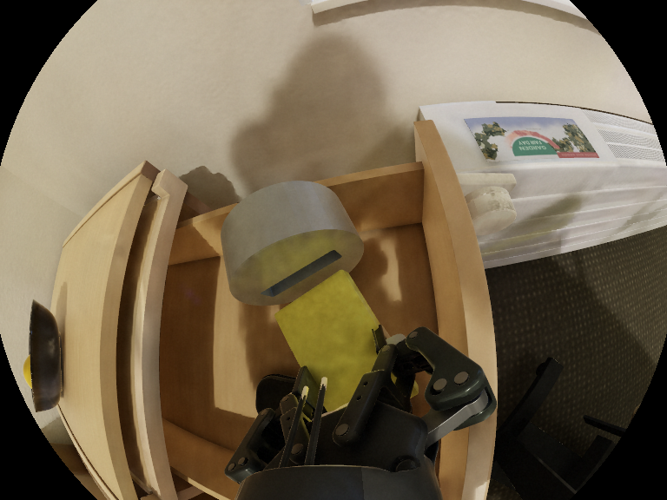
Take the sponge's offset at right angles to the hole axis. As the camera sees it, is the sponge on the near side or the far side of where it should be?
the far side

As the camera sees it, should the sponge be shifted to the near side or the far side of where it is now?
the near side

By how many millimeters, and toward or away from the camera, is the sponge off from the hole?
14.2 mm away from the camera.

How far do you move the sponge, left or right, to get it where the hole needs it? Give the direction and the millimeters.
2.2 mm left

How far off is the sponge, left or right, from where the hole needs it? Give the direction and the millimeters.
2.2 mm right

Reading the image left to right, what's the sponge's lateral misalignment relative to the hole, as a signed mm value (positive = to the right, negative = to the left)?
+2.2 mm

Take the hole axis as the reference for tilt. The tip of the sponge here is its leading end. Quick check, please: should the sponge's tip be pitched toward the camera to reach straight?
No

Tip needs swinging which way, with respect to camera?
Away from the camera.

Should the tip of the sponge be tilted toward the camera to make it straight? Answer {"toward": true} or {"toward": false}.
{"toward": false}

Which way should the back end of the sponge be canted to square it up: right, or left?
It should be canted left.

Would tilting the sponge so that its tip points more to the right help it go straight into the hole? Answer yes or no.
yes

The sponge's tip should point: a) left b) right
b
